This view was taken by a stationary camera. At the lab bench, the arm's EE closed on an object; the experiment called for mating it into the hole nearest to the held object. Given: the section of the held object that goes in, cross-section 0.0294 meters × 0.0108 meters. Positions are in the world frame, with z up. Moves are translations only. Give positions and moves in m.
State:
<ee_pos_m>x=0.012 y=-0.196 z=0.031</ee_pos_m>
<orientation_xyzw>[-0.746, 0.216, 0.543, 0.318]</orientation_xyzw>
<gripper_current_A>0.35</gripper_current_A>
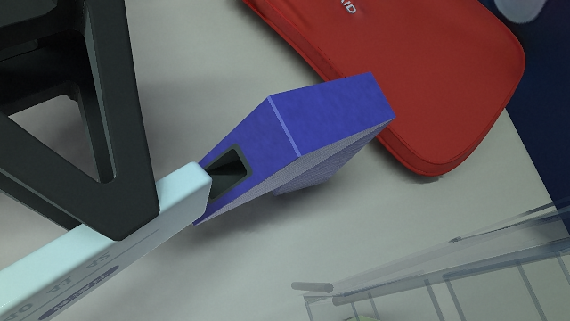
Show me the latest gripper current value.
0.35 A
